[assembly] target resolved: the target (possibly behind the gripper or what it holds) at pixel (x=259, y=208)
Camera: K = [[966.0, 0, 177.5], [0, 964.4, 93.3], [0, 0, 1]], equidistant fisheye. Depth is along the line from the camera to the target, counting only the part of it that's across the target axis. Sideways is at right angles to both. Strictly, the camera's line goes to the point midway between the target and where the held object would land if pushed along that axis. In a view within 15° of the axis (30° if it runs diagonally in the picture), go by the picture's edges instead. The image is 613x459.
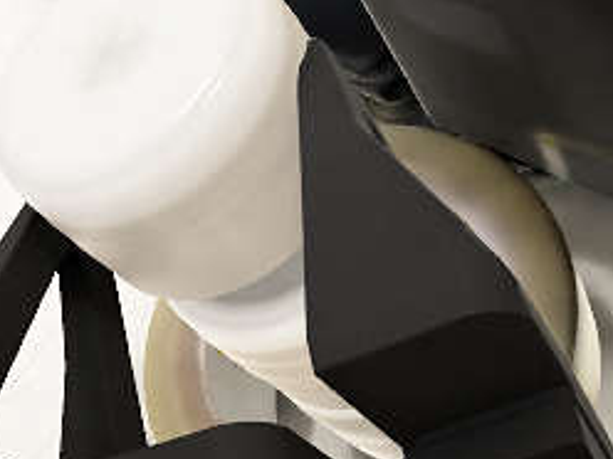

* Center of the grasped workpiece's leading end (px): (218, 164)
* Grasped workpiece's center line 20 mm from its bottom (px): (158, 103)
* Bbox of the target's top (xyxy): [150, 100, 379, 327]
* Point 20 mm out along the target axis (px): (211, 158)
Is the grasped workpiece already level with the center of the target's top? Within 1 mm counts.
No
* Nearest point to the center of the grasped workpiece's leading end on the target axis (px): (217, 164)
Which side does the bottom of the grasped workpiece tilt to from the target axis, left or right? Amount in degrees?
0.6° right
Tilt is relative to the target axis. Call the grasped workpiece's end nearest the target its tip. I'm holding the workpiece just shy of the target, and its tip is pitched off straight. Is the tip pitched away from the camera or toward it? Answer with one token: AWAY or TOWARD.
TOWARD
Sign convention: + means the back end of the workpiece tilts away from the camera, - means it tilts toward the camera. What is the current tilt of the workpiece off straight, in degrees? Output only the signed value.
+3.7
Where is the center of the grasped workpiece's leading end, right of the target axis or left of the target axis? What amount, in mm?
0 mm
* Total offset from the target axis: 0 mm
